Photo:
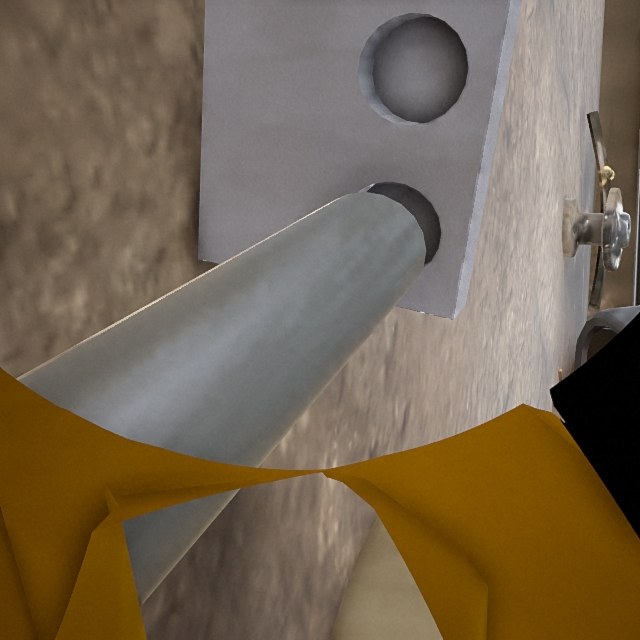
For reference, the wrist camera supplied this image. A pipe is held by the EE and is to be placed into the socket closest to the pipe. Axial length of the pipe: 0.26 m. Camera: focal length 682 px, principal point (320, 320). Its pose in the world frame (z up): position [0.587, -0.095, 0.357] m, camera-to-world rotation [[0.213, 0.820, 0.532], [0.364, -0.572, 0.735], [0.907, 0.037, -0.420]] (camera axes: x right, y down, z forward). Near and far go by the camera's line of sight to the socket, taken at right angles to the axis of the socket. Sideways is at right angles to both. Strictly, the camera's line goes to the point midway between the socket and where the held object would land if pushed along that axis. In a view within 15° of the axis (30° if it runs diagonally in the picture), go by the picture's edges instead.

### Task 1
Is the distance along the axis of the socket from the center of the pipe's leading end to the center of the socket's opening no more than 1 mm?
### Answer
No
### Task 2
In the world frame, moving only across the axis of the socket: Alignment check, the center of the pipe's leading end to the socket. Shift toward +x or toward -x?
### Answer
+x
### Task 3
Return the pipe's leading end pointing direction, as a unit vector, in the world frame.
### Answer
[0.25, 0.97, -0.03]
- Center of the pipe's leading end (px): (368, 246)
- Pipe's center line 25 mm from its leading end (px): (327, 279)
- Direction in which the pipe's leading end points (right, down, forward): [0.38, -0.35, 0.86]
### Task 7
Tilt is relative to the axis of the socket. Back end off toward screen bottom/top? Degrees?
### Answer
Toward screen bottom, 3°
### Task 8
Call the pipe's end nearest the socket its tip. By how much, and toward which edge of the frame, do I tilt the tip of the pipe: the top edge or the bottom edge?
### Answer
3° toward the bottom edge
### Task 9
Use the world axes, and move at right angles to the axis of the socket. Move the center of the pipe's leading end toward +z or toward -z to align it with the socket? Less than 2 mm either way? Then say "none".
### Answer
-z
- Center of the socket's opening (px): (389, 230)
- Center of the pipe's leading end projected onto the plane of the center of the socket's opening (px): (408, 222)
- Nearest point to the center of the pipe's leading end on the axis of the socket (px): (347, 255)
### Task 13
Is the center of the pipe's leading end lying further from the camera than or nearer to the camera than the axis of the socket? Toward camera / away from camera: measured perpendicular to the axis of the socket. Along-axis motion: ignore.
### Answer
Nearer
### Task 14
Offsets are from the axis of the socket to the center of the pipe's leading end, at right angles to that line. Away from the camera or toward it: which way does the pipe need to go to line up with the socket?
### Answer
away
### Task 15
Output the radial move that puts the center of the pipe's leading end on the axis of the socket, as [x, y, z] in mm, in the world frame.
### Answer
[2.0, -0.6, -5.4]
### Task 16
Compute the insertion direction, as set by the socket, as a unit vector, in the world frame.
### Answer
[0.30, 0.95, 0.00]
